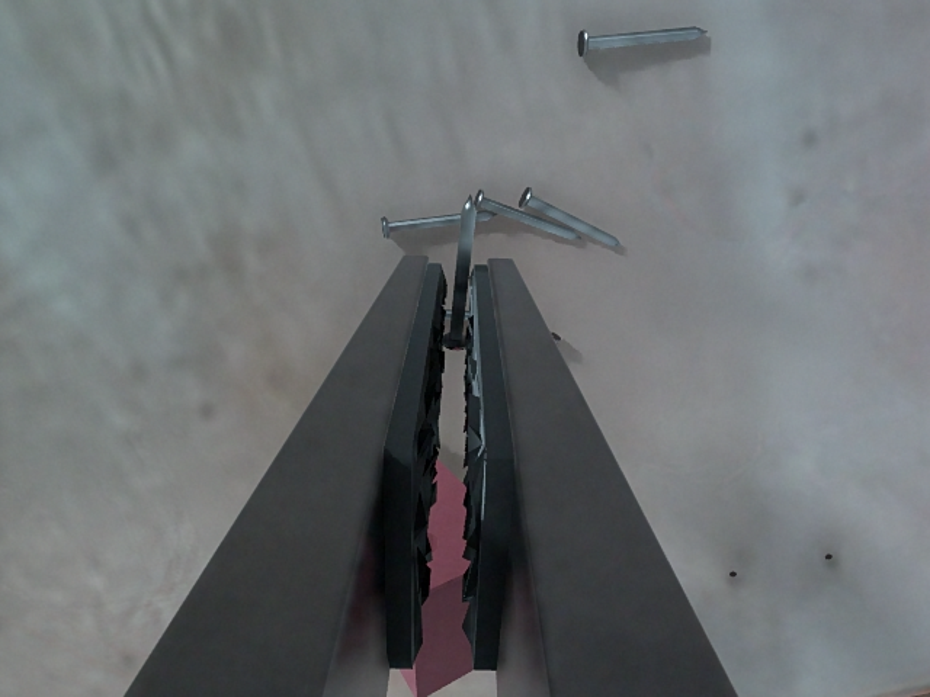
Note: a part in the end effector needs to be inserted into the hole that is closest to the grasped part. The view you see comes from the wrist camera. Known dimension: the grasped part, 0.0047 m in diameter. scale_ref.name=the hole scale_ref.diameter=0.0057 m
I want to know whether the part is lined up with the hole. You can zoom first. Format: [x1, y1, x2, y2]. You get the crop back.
[170, 90, 750, 670]
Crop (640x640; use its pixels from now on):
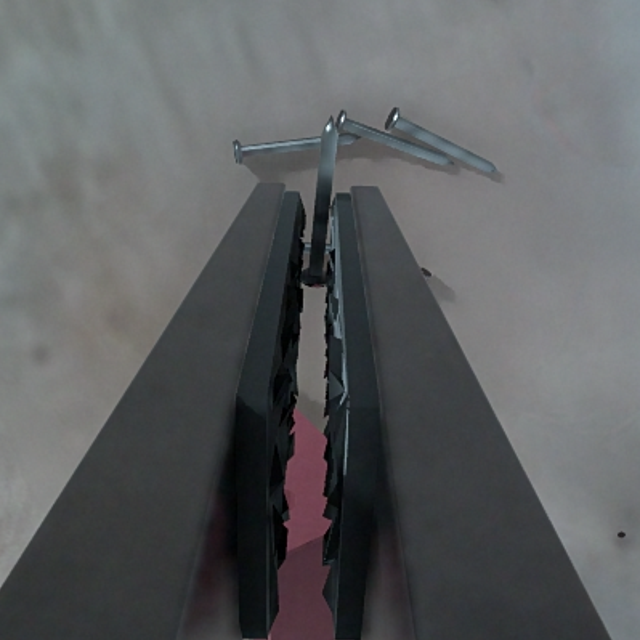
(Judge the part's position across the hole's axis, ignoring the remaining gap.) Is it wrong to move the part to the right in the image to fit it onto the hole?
Yes
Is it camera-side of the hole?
No.
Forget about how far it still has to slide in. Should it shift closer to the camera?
Yes
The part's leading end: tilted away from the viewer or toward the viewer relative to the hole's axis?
away
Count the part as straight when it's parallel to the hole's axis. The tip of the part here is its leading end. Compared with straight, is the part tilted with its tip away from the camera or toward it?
It's tilted with its tip away from the camera.
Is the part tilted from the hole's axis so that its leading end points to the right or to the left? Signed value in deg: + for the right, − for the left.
-5.7
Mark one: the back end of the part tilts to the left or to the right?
right
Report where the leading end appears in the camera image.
(314, 279)
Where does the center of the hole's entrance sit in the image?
(278, 501)
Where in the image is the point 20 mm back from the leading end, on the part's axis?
(328, 146)
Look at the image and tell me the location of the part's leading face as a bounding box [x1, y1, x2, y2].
[298, 271, 330, 288]
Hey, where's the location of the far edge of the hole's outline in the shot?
(278, 488)
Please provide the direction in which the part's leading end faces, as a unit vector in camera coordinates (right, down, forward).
[-0.10, 0.85, 0.53]
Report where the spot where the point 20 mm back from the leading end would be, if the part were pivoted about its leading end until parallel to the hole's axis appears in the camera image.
(311, 138)
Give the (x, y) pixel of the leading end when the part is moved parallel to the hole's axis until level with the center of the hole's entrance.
(318, 460)
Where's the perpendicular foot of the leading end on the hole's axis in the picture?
(267, 306)
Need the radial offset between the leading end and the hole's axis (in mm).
11.3 mm
